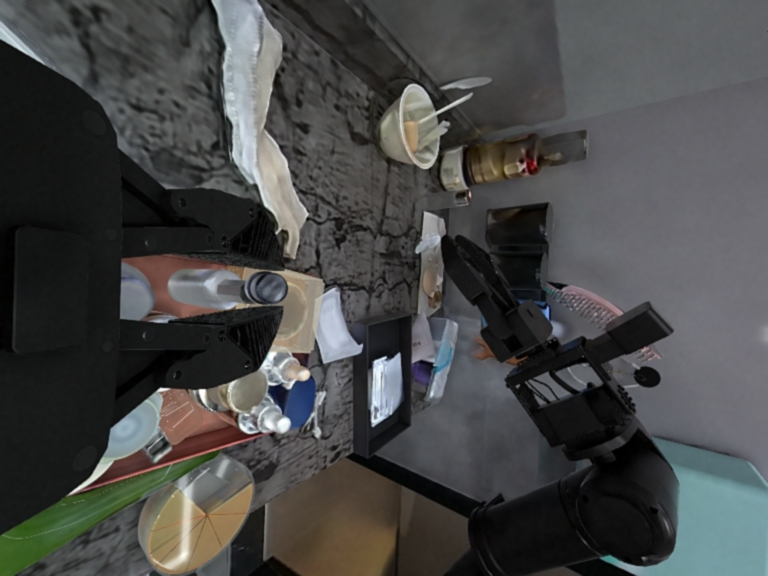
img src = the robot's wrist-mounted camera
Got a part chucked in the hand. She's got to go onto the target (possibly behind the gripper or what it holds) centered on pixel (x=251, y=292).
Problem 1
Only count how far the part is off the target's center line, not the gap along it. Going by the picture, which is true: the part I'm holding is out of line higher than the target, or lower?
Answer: higher

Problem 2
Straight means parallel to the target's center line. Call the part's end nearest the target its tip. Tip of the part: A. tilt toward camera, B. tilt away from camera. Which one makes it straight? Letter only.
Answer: A

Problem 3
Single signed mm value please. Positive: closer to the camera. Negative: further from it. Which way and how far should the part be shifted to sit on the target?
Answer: 2.3

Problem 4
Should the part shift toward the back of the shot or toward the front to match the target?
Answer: Toward the front

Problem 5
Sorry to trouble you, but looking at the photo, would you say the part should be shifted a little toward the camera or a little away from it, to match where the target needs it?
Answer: toward
